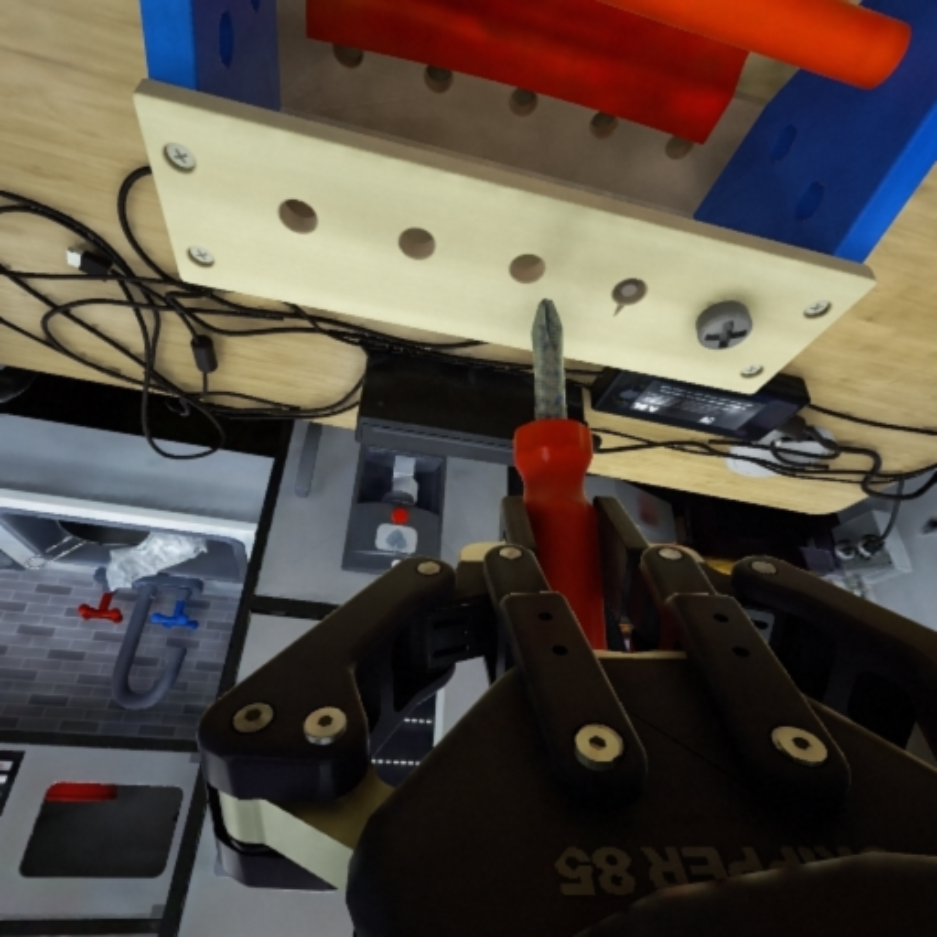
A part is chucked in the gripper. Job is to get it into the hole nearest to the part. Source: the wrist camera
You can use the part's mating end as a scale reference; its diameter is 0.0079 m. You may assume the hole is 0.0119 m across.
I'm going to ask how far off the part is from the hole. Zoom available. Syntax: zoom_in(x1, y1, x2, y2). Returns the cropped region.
zoom_in(460, 200, 650, 390)
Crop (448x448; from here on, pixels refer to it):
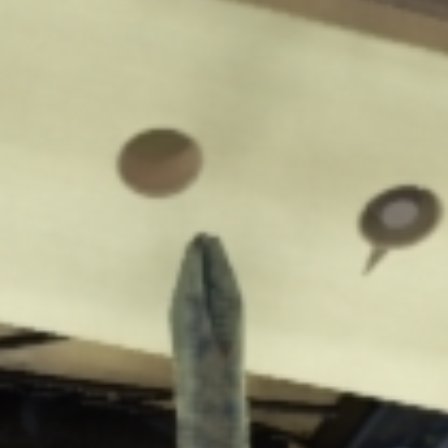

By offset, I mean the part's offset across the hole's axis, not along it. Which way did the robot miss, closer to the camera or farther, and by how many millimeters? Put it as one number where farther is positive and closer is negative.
+5.0 mm

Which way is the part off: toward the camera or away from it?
Away from the camera, 5.0 mm.

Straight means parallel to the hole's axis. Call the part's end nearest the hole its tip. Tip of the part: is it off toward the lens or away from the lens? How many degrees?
Toward the lens, 9°

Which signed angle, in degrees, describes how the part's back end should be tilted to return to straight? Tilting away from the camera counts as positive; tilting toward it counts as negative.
-9°
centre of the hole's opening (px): (159, 164)
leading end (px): (204, 240)
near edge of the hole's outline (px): (158, 131)
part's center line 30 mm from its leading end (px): (211, 413)
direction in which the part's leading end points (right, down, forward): [0.02, -0.93, 0.36]
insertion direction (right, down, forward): [0.04, -0.86, 0.50]

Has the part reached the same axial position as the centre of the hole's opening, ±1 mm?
no
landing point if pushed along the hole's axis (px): (201, 186)
